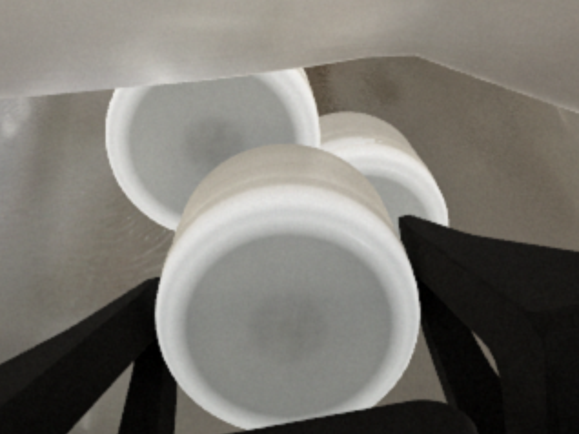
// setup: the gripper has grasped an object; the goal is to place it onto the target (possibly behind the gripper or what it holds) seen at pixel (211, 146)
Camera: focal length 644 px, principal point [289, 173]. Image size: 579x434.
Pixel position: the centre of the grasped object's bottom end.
[285, 247]
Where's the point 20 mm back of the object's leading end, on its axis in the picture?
[286, 283]
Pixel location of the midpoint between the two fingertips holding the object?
[284, 272]
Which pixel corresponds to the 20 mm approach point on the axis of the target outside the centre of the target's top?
[204, 177]
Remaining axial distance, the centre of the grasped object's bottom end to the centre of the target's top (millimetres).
3.0 mm
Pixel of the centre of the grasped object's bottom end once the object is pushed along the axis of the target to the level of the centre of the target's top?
[284, 241]
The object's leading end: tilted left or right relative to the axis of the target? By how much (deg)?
1.3° right
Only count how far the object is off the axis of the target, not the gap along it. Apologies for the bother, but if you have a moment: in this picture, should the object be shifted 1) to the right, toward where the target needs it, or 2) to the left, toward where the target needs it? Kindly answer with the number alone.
2
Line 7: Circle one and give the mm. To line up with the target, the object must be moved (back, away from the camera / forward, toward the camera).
Forward, toward the camera, 24.7 mm
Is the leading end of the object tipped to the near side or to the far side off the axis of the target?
Far side
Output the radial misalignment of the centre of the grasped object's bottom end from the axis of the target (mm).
31.2
